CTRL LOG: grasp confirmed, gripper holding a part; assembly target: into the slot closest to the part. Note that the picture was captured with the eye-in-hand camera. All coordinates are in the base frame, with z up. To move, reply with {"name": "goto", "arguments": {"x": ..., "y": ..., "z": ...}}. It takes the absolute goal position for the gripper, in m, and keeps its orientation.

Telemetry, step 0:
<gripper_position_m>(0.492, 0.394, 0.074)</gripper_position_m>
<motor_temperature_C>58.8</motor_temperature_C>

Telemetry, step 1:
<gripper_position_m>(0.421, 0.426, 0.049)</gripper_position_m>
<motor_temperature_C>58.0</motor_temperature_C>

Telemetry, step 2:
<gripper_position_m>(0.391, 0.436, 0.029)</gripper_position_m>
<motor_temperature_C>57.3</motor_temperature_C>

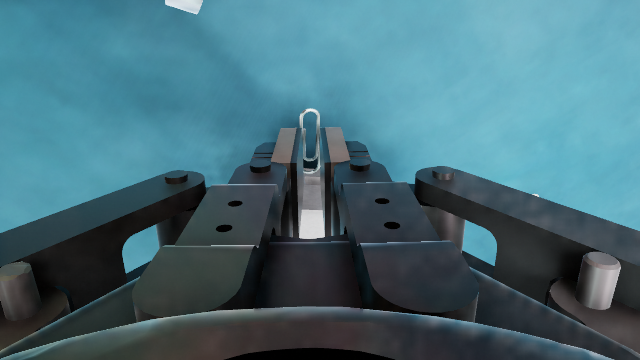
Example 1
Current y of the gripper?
0.436

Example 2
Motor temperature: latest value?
57.3 C

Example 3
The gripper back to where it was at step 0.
{"name": "goto", "arguments": {"x": 0.492, "y": 0.394, "z": 0.074}}
